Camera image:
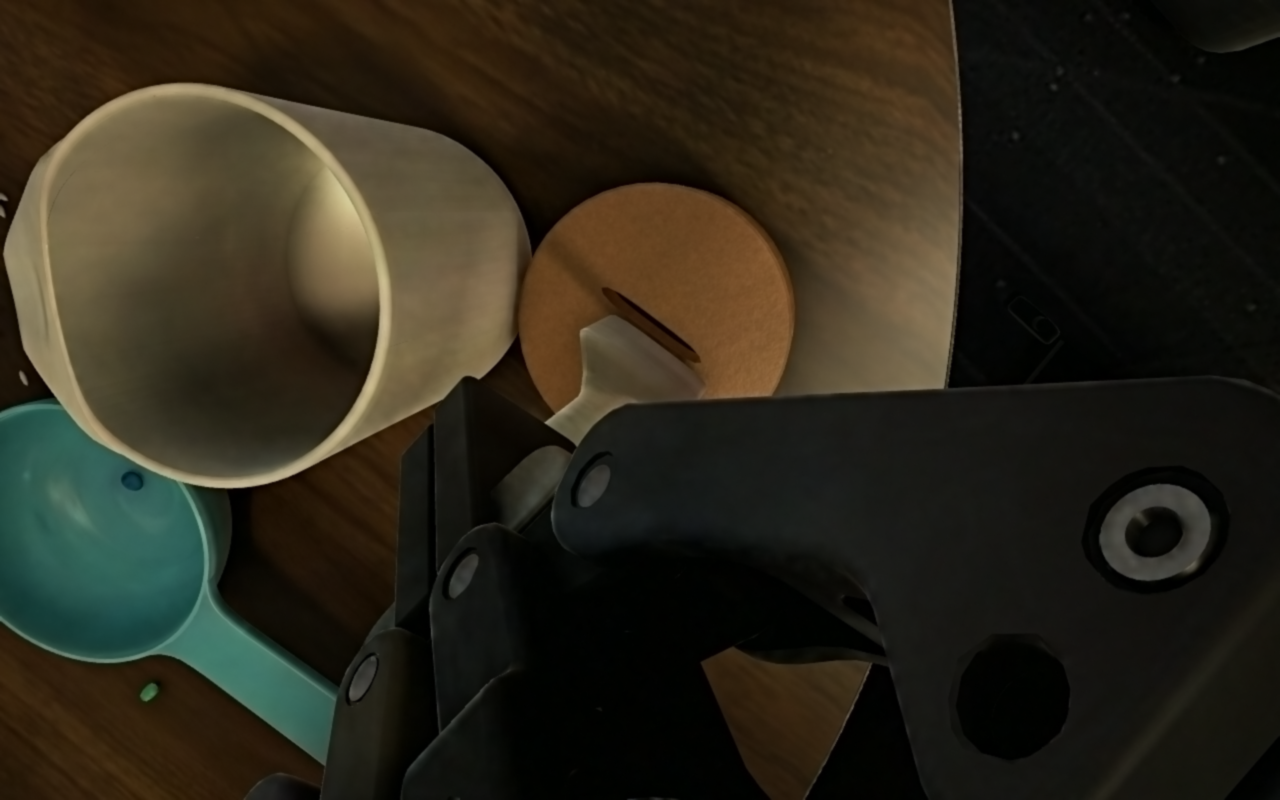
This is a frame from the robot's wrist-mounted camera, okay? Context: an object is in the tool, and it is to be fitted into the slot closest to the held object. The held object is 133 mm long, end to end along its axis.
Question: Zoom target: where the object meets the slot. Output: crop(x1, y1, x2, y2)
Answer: crop(570, 290, 790, 510)
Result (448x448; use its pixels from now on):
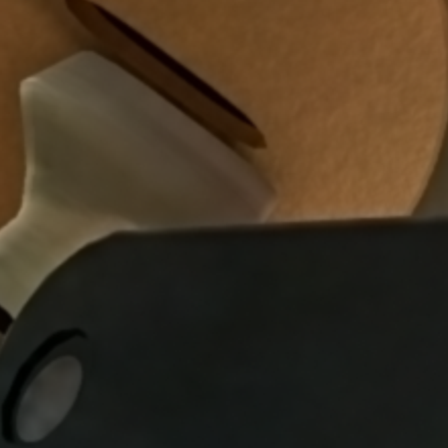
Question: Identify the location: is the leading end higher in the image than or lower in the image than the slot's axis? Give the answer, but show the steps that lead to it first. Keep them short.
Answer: Leading end at (180, 125), slot at (165, 71)
Gap along the axis ≈ 2.1 mm
Pushed straight in, it lands at (183, 122)
Its miss has a component of 51.0 px toward the bottom of the picture
Scale that way ≈ 7.81 px/mm
Offset = 51.0 / 7.81 = 6.5 mm
Answer: Lower
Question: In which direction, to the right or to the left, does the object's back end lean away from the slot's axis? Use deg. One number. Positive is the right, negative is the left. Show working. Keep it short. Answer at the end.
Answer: Leading end at (180, 125)
50 mm back along its center line: (94, 202)
If it were straight, that would be at (99, 195)
The difference has a component of 5.6 px to the left
At about 9.66 px/mm, that's 5.6 / 9.66 = 0.6 mm
Its back end leans asin(0.6 / 50) = 1° that way, so its leading end points to the right
Answer: -1
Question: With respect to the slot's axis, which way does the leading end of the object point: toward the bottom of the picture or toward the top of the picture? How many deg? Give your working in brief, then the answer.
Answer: Leading end at (180, 125)
50 mm back along its center line: (94, 202)
If it were straight, that would be at (99, 195)
The difference has a component of 7.0 px toward the bottom of the picture
At about 9.69 px/mm, that's 7.0 / 9.69 = 0.7 mm
Its back end leans asin(0.7 / 50) = 1° that way, so its leading end points toward the top of the picture
Answer: 1 deg up
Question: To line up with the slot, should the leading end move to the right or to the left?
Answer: Left
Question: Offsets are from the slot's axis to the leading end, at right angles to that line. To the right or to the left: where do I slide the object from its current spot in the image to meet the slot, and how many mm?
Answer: To the left, 2.3 mm
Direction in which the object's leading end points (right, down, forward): [0.19, -0.21, 0.96]
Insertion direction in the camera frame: [0.18, -0.19, 0.96]
